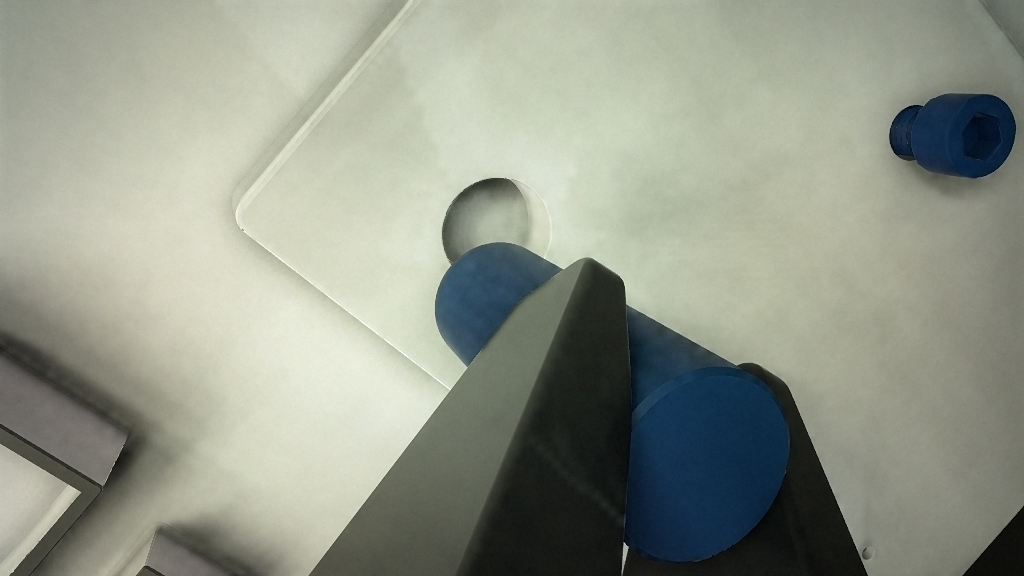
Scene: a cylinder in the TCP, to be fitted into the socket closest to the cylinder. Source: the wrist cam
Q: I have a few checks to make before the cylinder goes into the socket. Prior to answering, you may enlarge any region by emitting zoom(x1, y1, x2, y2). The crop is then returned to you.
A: zoom(290, 26, 840, 576)
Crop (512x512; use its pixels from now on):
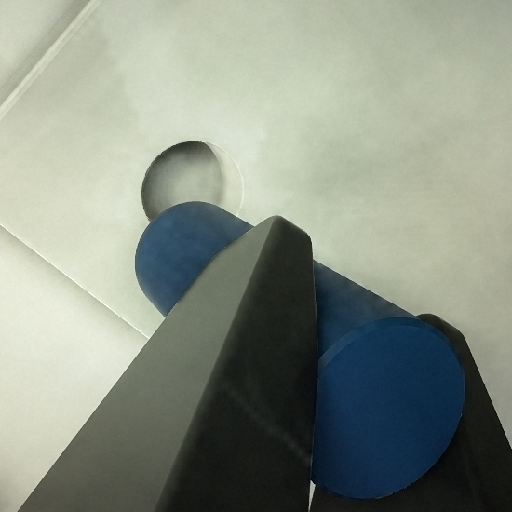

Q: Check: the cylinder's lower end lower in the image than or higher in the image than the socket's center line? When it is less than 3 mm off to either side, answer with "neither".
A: Lower

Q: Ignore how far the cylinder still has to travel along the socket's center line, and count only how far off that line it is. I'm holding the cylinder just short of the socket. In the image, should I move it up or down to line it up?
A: up

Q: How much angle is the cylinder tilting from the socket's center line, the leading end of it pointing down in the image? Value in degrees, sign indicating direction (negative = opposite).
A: -1

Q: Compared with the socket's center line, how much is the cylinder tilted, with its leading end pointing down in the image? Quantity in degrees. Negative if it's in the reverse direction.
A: -1

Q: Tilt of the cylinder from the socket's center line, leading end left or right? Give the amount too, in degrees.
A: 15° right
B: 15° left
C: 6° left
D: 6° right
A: C

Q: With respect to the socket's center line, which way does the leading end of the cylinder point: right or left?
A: Left

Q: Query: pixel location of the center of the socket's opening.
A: [193, 193]

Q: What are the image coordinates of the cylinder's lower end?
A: [190, 258]

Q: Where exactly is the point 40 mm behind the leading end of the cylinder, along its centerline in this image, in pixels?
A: [331, 370]

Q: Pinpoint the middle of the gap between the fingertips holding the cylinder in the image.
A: [318, 284]

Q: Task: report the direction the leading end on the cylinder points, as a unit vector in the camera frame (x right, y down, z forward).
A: [-0.34, -0.24, 0.91]

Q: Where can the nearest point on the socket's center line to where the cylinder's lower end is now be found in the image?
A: [228, 219]

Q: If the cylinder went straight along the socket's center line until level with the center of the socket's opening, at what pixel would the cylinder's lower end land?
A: [161, 225]
